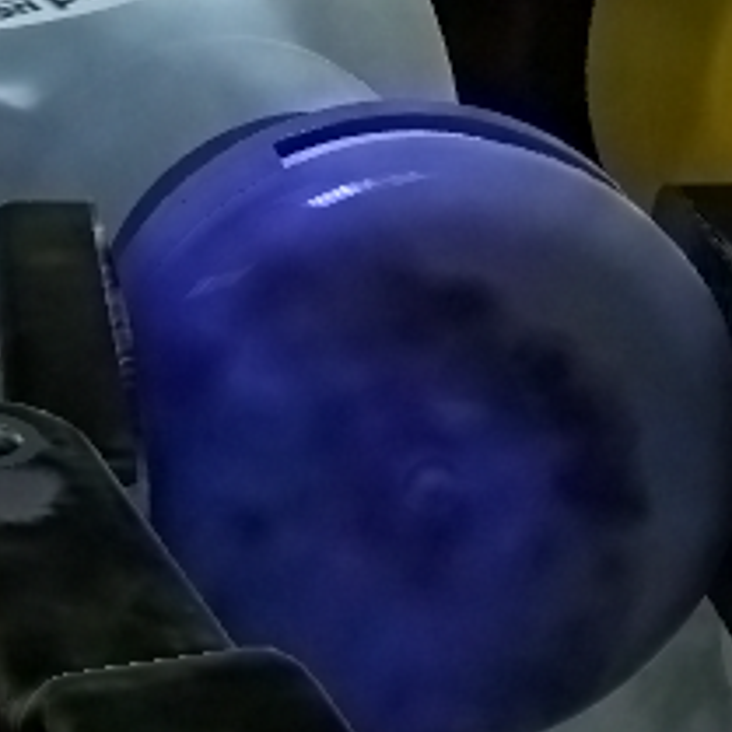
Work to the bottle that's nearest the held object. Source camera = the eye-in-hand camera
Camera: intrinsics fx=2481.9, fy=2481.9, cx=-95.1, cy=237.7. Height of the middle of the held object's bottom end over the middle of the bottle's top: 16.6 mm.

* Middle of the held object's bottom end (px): (384, 394)
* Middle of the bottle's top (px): (292, 317)
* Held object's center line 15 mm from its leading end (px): (430, 483)
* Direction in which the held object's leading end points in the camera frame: [0.00, -0.29, 0.96]
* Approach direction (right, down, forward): [-0.21, -0.29, 0.93]
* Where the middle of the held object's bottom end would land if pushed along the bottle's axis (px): (293, 314)
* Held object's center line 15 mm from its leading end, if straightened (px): (483, 481)
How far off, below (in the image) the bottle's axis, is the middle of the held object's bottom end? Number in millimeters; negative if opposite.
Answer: -0.3
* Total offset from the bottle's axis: 0.3 mm
